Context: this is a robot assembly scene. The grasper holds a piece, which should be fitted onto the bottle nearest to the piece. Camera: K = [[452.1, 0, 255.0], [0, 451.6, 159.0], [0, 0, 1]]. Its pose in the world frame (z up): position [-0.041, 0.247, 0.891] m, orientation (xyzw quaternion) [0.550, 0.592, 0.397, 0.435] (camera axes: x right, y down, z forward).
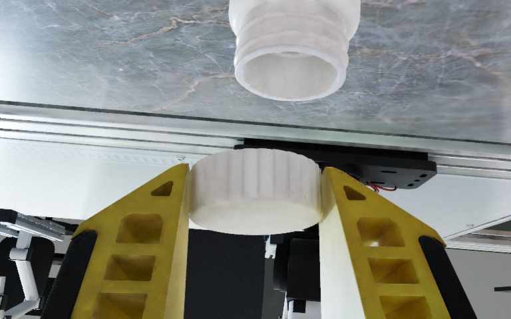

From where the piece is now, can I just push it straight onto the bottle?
No. Tilt the piece's tail end 5 degrees left and 5 degrees to the far side, pivoting on its leading end. Move the piece 8.7 mm right and 9.0 mm to the near side. Then push it straight on.

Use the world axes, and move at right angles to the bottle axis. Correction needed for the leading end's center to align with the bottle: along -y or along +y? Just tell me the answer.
+y

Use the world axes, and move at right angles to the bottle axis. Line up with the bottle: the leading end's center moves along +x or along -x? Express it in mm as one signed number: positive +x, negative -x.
-9.2

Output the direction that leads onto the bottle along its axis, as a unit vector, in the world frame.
[0.00, 0.00, -1.00]

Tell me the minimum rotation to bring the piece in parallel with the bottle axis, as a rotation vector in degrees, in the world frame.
[5, 5, 0]
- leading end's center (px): [255, 175]
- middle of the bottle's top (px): [289, 77]
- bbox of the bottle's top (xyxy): [234, 46, 345, 101]
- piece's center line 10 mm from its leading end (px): [255, 204]
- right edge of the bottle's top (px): [346, 81]
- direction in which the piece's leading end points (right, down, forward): [0.00, -0.92, 0.39]
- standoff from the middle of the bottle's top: 30.7 mm
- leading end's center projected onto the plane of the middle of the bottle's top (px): [262, 88]
